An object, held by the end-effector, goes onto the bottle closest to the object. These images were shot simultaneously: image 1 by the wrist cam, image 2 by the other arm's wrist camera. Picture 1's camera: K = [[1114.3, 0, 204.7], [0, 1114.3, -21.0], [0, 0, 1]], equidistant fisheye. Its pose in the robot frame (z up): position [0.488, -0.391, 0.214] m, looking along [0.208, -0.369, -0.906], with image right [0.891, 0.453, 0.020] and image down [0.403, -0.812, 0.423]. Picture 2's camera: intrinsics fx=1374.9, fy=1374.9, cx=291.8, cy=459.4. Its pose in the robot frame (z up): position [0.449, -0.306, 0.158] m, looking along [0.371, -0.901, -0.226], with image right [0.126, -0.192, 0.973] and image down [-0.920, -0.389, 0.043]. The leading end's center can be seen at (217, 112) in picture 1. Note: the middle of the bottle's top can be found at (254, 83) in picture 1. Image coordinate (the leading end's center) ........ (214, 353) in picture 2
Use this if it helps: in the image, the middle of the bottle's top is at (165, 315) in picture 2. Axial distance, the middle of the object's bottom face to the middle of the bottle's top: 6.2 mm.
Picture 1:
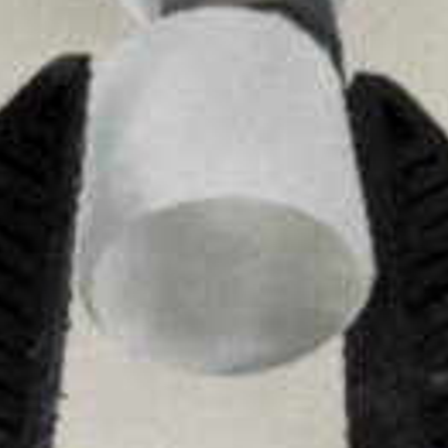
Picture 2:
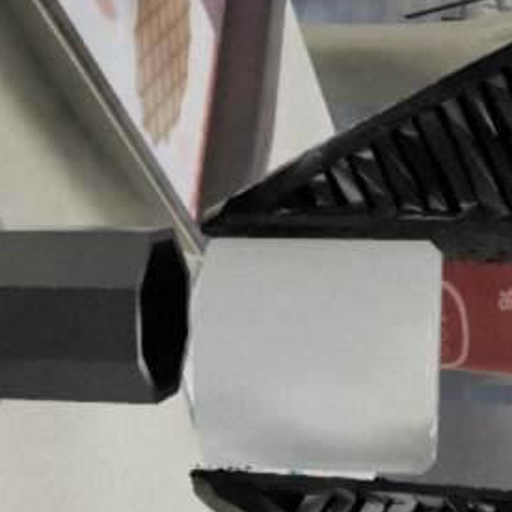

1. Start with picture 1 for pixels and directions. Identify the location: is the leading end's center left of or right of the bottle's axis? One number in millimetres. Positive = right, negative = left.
-4
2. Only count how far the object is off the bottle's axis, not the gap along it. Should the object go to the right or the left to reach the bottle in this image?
The right
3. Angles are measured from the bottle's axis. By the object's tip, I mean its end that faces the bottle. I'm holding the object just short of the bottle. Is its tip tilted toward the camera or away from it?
Toward the camera.
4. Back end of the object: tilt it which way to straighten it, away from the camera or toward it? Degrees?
Toward the camera, 6°
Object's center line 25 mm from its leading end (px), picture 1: (225, 282)
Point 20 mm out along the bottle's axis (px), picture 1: (266, 187)
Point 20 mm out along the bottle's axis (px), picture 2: (329, 318)
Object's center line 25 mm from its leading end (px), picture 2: (426, 358)
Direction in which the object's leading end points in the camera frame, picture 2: [-0.99, -0.03, 0.12]
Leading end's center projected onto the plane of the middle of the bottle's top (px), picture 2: (164, 352)
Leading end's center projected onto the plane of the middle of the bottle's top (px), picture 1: (215, 83)
